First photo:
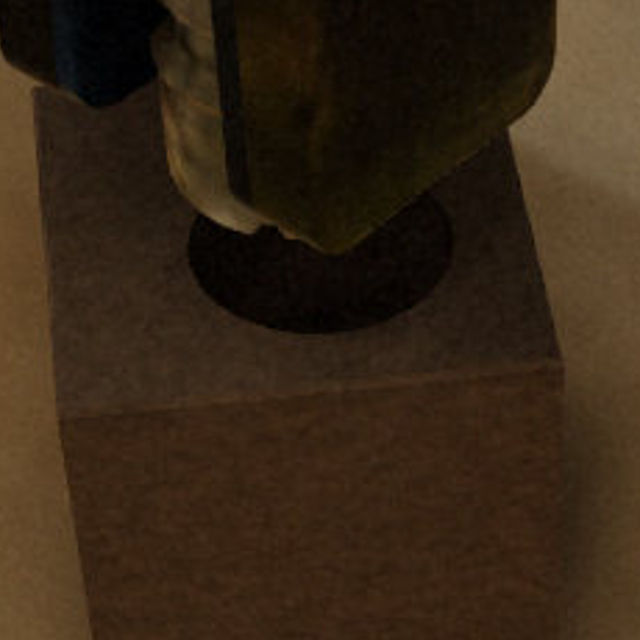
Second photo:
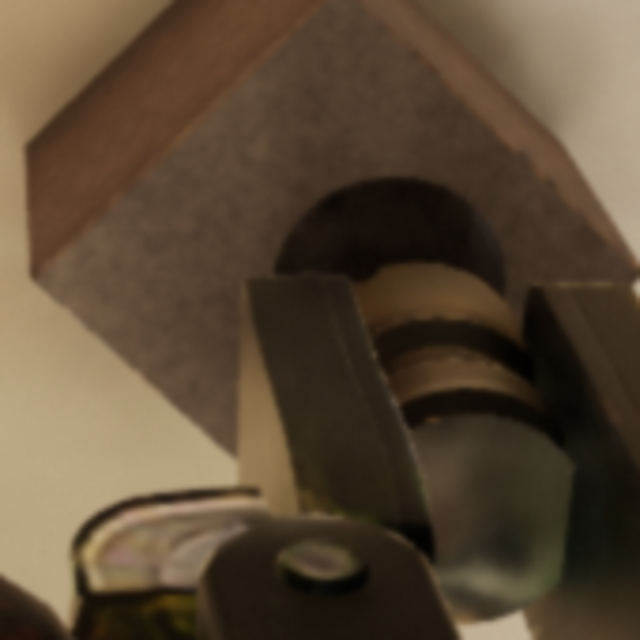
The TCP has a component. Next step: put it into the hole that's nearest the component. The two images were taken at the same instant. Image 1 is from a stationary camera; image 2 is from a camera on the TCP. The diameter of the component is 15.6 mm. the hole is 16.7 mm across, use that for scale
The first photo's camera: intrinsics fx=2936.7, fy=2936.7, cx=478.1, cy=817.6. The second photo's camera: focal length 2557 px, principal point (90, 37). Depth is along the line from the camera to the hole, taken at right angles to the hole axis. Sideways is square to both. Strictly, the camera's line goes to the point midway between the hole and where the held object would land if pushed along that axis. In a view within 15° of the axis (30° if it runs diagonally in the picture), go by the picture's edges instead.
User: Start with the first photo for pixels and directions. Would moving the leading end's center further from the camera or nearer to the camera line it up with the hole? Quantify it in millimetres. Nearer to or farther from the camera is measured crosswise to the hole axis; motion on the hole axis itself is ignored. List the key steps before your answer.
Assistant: The first photo: leading end at (298, 165), hole at (320, 243)
The second photo: leading end at (409, 357), hole at (389, 287)
Let g be the gap along the axis, d the offset away from the first photo's camera, and s the offset to the right in the first photo
s ≈ -1.1 mm
In the first photo it looks 4.7 mm out along the axis: 0.76 g + 0.65 d = 4.7
In the second photo it looks 5.0 mm out along the axis: 0.41 g - 0.86 d - 0.31 s = 5.0
Solving: g = 7.7 mm, d = -1.8 mm
Final answer: further, 1.8 mm
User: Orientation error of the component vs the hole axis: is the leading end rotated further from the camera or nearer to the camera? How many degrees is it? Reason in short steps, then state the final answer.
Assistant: If it were straight, the component would be seen about 51° from end-on
It's seen about 50° from end-on
Its back end leans 51 - 50 = 1° nearer to the camera, so its leading end points further from the camera
Final answer: further, 1 deg
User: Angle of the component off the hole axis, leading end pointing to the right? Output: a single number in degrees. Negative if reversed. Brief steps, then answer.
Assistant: Leading end at (298, 165)
10 mm back along its center line: (284, 30)
If it were straight, that would be at (288, 28)
The difference has a component of 4.1 px to the left
At about 17.3 px/mm, that's 4.1 / 17.3 = 0.2 mm
Its back end leans asin(0.2 / 10) = 1° that way, so its leading end points to the right
Final answer: 1
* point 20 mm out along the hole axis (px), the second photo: (436, 408)
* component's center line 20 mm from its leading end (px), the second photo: (459, 501)
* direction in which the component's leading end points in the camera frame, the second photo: [-0.03, -0.32, 0.95]
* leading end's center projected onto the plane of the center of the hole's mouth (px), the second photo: (392, 313)
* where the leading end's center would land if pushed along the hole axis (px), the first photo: (304, 262)
